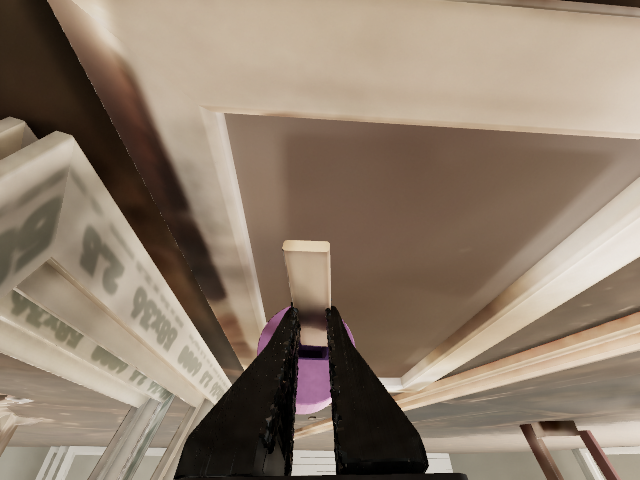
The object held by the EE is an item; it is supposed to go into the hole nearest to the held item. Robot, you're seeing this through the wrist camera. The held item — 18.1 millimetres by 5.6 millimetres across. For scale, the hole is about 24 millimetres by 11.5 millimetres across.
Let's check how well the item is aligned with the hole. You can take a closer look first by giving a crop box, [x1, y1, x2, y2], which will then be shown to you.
[260, 250, 380, 370]
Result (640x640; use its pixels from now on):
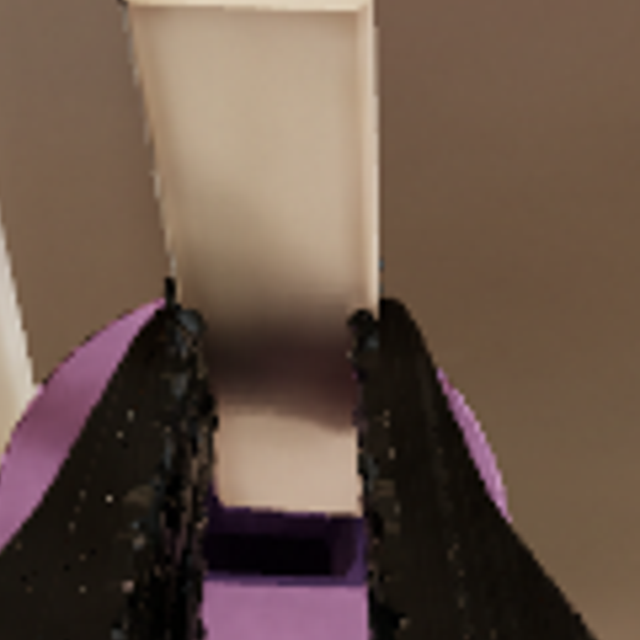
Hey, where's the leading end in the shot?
(299, 485)
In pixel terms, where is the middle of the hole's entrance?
(252, 523)
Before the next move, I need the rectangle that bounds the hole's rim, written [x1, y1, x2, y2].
[145, 469, 355, 579]
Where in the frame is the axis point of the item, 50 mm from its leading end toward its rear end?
(272, 223)
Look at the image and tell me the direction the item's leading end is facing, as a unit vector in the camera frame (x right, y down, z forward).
[0.04, 0.71, 0.70]
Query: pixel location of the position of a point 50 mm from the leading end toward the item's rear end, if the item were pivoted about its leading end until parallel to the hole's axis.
(359, 280)
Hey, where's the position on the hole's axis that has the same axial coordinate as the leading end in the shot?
(261, 488)
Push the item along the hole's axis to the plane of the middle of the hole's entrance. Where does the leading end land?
(289, 520)
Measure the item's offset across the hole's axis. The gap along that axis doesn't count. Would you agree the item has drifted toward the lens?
No
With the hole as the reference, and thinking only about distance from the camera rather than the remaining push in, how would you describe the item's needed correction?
Closer to the camera
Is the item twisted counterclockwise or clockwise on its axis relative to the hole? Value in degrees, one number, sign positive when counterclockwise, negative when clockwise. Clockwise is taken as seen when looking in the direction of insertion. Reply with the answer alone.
-5
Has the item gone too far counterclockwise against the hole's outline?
No
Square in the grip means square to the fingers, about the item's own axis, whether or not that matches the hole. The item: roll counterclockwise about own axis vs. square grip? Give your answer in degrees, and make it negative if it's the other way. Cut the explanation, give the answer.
-6
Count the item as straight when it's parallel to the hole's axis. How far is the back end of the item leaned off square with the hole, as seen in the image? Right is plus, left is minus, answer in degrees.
-10°
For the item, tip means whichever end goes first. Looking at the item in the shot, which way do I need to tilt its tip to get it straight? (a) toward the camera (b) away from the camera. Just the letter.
b
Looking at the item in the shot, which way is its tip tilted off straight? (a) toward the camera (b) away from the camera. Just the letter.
a
